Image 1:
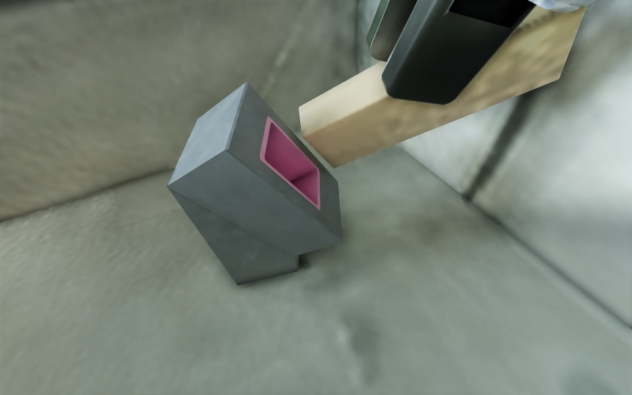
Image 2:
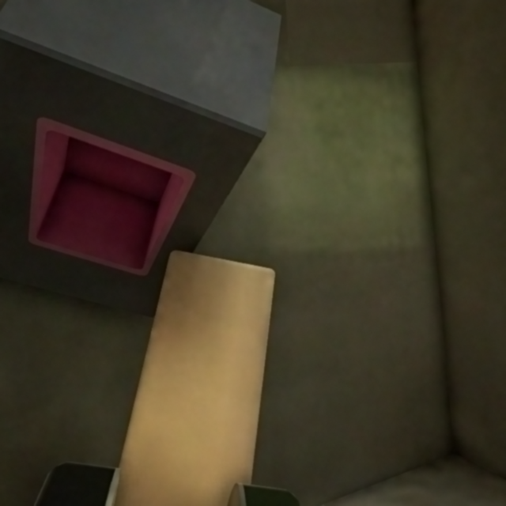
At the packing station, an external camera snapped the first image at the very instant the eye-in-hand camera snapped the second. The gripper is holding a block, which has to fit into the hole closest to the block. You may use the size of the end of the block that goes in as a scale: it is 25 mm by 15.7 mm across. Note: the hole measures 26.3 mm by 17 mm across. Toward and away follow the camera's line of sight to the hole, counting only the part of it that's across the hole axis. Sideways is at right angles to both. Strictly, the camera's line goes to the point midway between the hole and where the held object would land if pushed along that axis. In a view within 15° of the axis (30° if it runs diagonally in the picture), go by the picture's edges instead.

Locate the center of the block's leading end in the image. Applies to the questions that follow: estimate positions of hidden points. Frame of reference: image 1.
[316, 140]

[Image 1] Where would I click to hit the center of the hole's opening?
[295, 165]

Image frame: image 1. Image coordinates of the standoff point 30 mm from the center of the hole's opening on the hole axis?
[384, 121]

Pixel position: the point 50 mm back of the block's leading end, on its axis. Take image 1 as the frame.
[453, 71]

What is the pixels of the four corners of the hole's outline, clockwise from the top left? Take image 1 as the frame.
[270, 120], [317, 169], [317, 206], [264, 159]

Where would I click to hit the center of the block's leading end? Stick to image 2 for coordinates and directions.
[213, 293]

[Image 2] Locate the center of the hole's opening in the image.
[102, 212]

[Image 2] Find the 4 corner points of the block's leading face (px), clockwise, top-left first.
[171, 246], [277, 266], [245, 328], [162, 314]

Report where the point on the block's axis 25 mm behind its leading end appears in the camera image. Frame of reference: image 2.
[188, 455]

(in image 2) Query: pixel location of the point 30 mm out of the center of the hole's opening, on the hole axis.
[29, 430]

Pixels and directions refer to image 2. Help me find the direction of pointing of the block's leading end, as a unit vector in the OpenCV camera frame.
[0.10, -0.86, 0.51]

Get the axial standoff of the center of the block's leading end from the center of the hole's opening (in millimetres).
2 mm

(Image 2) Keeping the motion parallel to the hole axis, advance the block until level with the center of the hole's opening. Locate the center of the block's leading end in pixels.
[215, 280]

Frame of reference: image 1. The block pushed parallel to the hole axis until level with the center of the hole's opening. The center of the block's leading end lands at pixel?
[311, 142]

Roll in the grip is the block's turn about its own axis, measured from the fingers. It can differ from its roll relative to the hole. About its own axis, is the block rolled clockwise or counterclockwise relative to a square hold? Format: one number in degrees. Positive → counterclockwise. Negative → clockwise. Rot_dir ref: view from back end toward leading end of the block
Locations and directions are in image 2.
1

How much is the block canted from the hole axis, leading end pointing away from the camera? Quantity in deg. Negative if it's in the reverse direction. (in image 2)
-2

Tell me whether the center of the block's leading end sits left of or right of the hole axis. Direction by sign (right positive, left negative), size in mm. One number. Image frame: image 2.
19

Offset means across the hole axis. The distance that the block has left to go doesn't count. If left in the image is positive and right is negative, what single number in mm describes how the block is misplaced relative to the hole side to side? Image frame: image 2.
-19 mm

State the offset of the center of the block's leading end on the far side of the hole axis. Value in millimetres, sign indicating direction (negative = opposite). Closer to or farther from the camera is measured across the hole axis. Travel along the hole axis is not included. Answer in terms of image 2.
12

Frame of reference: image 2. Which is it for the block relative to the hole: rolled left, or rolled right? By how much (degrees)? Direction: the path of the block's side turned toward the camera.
Left, 11°

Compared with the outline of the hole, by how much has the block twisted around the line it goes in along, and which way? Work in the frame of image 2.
Anticlockwise, 11°.

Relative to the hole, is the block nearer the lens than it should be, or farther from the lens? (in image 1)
Farther

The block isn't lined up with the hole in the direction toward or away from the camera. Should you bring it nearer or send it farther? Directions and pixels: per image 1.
Nearer
